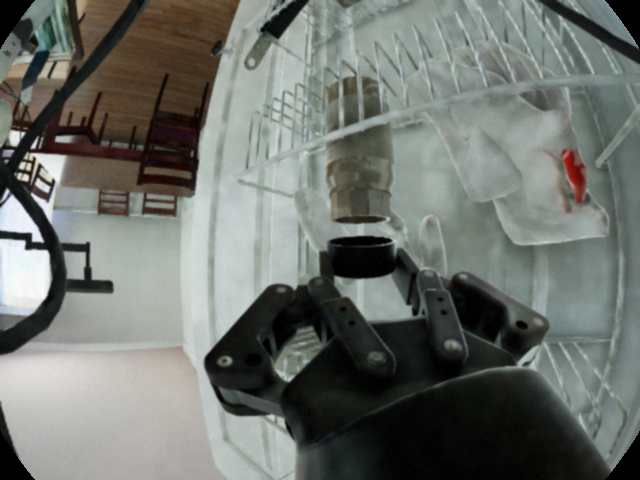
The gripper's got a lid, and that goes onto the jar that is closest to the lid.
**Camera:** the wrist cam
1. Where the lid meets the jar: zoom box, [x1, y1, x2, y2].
[310, 200, 410, 300]
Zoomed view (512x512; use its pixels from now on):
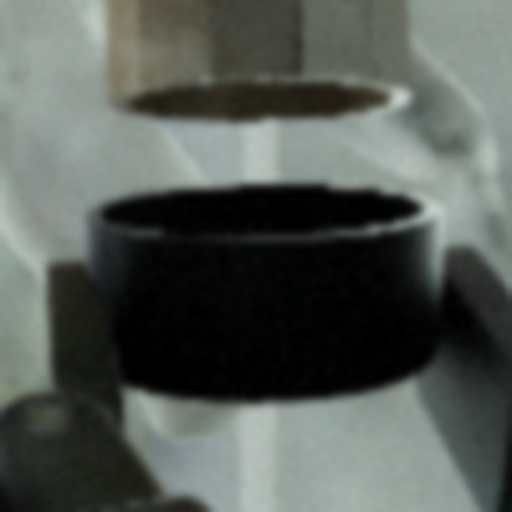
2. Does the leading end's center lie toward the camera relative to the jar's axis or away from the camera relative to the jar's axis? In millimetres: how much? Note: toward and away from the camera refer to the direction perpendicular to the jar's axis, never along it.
Unclear from this view: somewhere between 18 mm toward and 2 mm away. A closer look or another angle would help.
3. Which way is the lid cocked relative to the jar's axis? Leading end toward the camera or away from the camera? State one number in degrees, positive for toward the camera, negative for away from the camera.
12.5
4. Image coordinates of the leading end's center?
[262, 208]
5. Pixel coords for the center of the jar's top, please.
[260, 104]
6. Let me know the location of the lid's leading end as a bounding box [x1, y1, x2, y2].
[83, 183, 442, 239]
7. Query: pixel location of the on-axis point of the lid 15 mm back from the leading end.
[264, 325]
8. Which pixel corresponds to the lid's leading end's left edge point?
[83, 211]
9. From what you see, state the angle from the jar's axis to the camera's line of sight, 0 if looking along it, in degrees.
81.9°
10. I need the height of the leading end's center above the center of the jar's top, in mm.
13 mm
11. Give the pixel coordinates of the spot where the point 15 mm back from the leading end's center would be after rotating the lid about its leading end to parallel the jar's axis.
[263, 329]
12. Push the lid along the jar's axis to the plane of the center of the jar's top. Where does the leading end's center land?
[261, 101]
